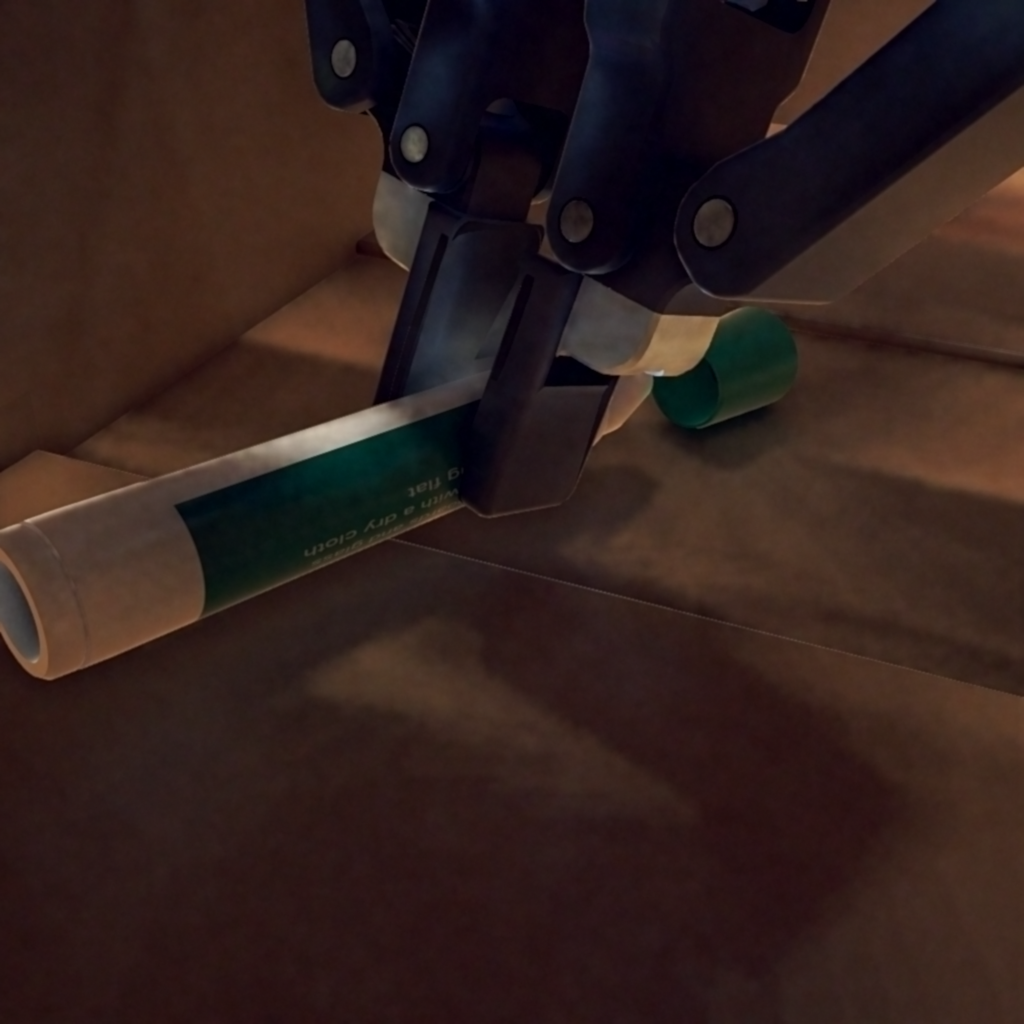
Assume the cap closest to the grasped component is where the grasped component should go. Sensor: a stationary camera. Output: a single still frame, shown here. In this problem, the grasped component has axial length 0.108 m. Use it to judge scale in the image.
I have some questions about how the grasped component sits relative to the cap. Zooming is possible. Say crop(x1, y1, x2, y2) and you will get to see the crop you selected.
crop(580, 250, 790, 460)
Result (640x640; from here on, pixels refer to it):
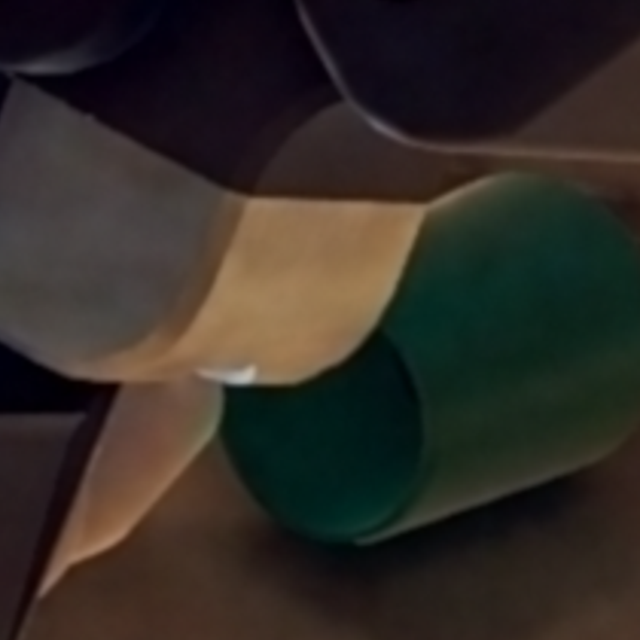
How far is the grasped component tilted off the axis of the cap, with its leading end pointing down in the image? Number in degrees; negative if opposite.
1
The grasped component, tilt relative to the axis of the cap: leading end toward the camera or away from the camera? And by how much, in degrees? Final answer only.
0 degrees
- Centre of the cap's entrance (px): [319, 414]
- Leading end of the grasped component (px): [166, 385]
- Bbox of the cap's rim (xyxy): [219, 292, 423, 533]
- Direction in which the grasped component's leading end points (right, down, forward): [0.70, -0.32, 0.64]
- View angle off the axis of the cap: 39 degrees
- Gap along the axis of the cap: 11.4 mm
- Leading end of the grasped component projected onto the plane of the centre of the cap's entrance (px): [287, 337]
